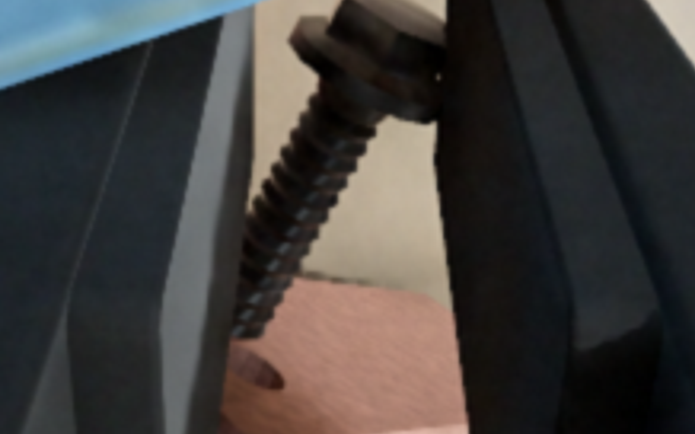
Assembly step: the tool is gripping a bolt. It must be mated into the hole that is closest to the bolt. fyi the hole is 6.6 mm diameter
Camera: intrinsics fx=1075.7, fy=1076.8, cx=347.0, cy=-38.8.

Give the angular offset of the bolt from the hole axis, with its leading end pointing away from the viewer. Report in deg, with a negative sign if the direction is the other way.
13
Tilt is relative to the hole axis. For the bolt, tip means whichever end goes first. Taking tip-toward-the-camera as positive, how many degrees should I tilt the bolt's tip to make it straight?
13 degrees
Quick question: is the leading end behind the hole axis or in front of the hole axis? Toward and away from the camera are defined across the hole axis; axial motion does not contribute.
In front
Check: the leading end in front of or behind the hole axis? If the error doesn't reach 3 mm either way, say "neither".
neither
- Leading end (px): [228, 322]
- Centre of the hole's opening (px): [248, 365]
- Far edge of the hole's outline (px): [254, 352]
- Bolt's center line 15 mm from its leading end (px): [318, 159]
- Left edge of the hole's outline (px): [212, 344]
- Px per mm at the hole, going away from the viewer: 4.4
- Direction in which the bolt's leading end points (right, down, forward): [-0.46, 0.86, 0.19]
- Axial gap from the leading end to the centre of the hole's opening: 2.7 mm
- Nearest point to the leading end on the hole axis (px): [265, 334]
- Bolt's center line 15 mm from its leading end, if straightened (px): [321, 148]
